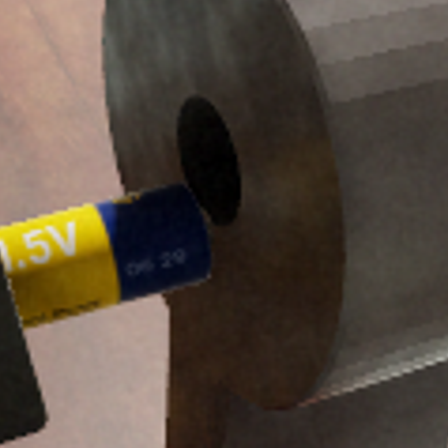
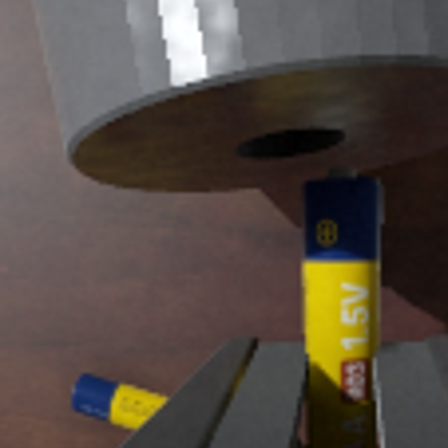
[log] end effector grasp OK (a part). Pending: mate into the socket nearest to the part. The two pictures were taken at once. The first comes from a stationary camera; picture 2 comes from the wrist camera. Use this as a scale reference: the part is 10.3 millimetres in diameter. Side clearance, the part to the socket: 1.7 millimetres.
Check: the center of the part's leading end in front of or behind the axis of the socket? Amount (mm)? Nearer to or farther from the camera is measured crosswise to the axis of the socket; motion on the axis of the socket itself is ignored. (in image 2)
Behind, 3 mm
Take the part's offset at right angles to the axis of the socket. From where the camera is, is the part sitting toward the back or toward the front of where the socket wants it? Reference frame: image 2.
back
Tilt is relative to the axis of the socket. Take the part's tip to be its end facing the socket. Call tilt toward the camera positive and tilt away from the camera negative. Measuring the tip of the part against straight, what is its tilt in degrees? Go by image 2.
+7°
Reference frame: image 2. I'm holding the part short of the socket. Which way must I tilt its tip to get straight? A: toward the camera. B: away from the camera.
B
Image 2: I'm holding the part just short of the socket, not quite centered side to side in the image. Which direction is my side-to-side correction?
Leftward.
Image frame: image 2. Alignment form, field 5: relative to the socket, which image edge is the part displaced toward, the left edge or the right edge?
Right edge
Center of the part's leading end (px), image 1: (209, 226)
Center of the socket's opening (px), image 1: (208, 161)
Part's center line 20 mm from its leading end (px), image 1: (18, 277)
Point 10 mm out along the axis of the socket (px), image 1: (120, 182)
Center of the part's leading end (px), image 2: (341, 167)
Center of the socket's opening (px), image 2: (290, 144)
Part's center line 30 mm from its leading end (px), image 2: (341, 397)
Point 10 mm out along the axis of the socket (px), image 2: (302, 230)
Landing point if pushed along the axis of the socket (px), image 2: (338, 143)
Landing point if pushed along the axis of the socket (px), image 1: (234, 220)
